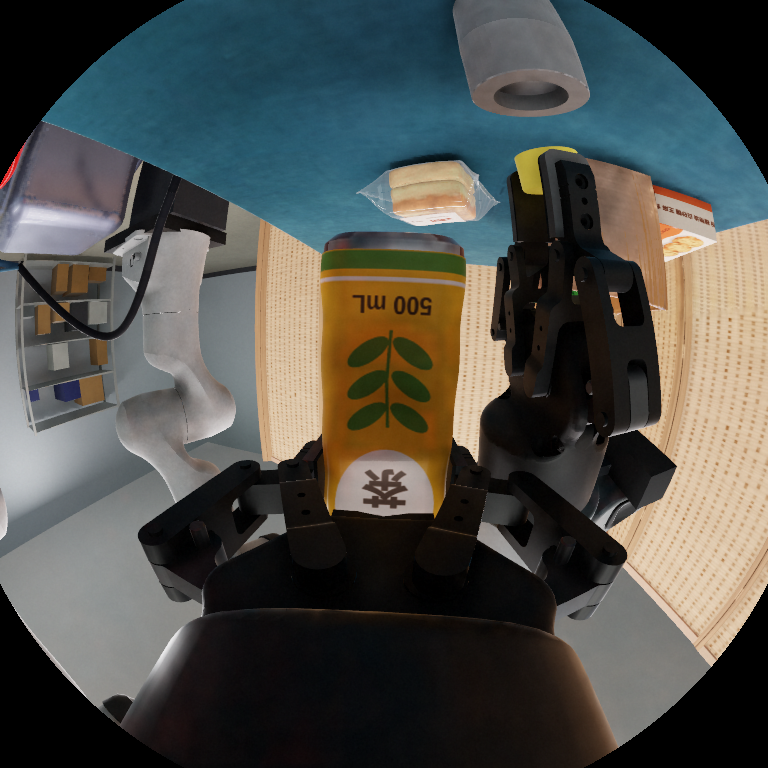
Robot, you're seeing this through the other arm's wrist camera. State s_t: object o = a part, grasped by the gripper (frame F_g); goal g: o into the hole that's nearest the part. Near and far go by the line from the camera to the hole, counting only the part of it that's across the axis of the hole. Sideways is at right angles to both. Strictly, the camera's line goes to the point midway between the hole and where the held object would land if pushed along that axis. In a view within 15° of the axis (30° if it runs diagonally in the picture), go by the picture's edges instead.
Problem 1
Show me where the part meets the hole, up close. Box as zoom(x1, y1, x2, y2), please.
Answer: zoom(450, 30, 620, 200)
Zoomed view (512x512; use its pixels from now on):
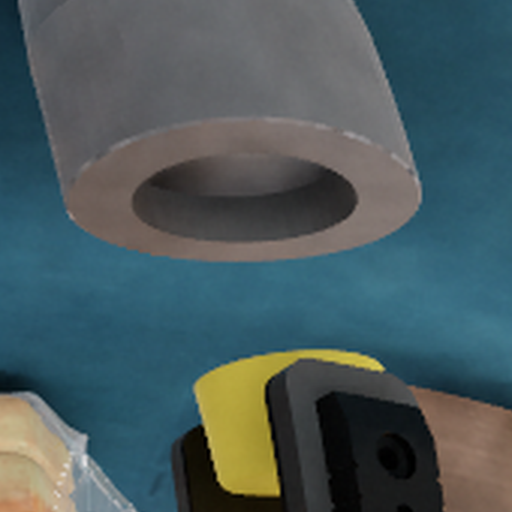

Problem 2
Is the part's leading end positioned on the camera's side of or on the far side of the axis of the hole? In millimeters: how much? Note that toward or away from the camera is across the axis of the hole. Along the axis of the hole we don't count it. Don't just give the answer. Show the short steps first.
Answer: Leading end at (288, 378), hole at (244, 202)
Gap along the axis ≈ 32.0 mm
Pushed straight in, it lands at (253, 203)
Its miss has a component of 2.2 px away from the camera
Scale that way ≈ 2.46 px/mm
Offset = 2.2 / 2.46 = 0.9 mm
Answer: 0.9 mm to the far side

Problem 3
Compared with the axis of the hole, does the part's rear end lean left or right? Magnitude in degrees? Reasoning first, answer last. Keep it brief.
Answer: Leading end at (288, 378)
10 mm back along its center line: (303, 436)
If it were straight, that would be at (297, 436)
The difference has a component of 6.4 px right
At about 6.23 px/mm, that's 6.4 / 6.23 = 1.0 mm
Its rear end leans asin(1.0 / 10) = 6° that way, so its leading end points left
Answer: 6 deg right

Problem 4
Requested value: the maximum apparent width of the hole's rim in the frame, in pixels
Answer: 227

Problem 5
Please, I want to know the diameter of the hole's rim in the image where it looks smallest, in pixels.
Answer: 89

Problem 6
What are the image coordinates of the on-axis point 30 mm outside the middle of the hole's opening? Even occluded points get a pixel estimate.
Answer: (278, 365)

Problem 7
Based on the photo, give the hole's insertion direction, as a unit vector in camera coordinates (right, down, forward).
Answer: [-0.14, -0.88, -0.45]

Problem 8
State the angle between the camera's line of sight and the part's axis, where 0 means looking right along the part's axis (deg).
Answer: 75

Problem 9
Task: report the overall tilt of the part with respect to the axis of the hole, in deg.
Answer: 6
